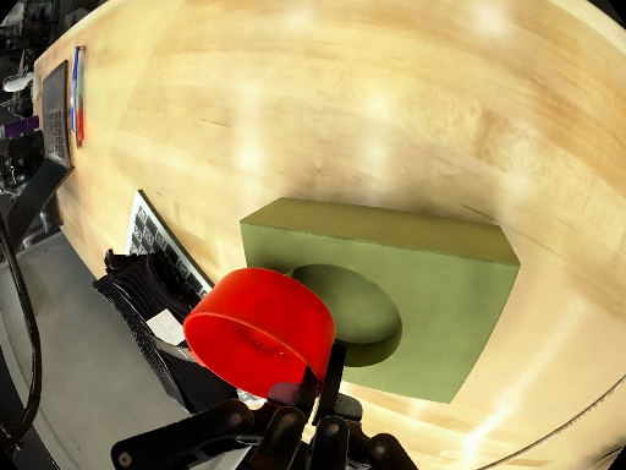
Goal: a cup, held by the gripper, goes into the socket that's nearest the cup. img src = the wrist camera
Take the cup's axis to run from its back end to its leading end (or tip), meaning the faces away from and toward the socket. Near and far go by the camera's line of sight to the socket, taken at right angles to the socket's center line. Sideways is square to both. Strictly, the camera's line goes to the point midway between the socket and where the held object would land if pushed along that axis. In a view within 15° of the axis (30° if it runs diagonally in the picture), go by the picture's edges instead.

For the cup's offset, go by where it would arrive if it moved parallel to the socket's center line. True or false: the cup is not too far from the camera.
False
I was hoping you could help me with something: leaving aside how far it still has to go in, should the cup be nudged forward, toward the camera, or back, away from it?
forward
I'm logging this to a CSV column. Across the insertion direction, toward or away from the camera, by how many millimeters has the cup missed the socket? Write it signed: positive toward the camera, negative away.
-14.0
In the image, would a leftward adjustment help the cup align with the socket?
No
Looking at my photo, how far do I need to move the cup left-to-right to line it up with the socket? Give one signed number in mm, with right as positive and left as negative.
+28.8 mm
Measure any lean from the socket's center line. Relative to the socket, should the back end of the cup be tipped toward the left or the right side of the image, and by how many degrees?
Toward the left side, 9 degrees
